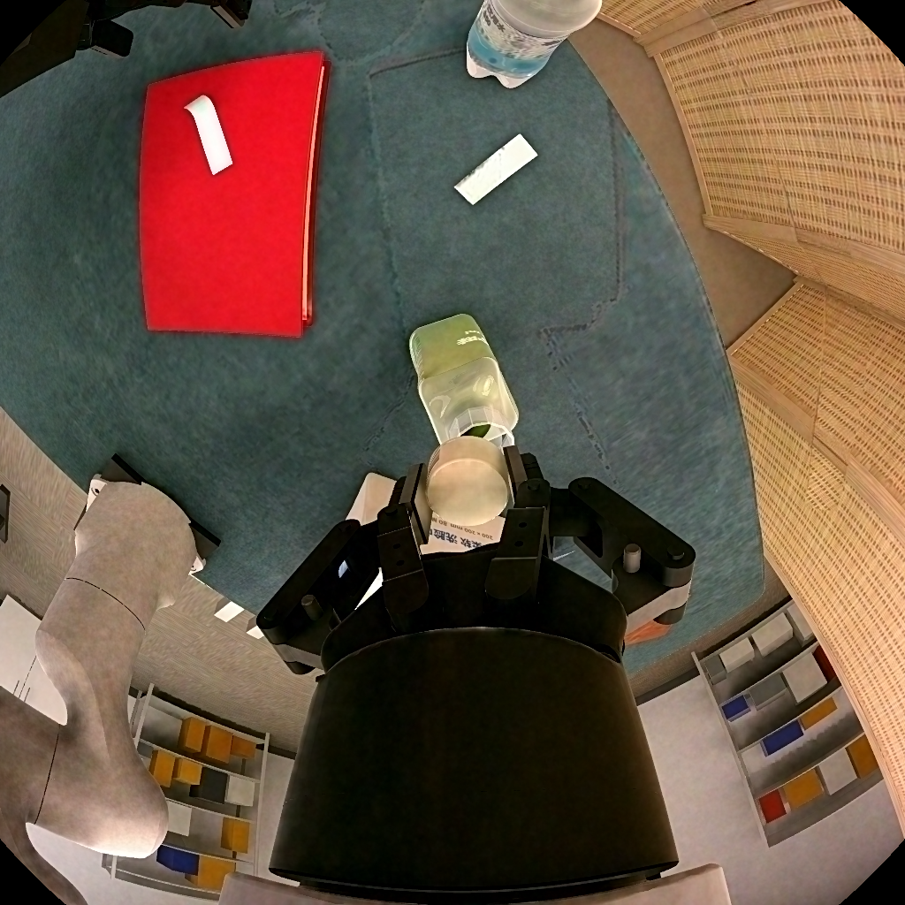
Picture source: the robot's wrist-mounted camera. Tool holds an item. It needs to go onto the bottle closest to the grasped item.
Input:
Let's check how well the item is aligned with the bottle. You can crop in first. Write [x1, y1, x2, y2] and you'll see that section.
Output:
[360, 370, 540, 550]
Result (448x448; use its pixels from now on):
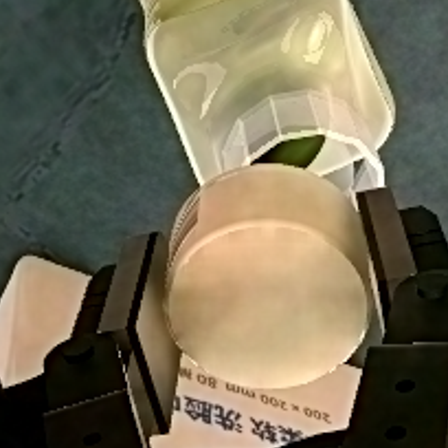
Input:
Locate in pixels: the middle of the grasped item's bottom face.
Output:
[268, 251]
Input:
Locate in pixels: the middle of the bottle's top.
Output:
[308, 198]
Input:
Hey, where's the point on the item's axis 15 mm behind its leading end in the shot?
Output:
[268, 295]
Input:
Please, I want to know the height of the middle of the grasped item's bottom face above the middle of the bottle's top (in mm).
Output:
13.6 mm
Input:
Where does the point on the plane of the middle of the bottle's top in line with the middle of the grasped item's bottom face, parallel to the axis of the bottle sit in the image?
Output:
[261, 211]
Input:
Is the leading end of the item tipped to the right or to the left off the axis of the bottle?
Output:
right
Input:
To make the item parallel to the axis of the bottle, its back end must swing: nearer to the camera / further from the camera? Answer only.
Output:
further
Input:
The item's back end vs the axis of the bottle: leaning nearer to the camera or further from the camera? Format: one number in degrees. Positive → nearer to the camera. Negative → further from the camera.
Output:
6.7
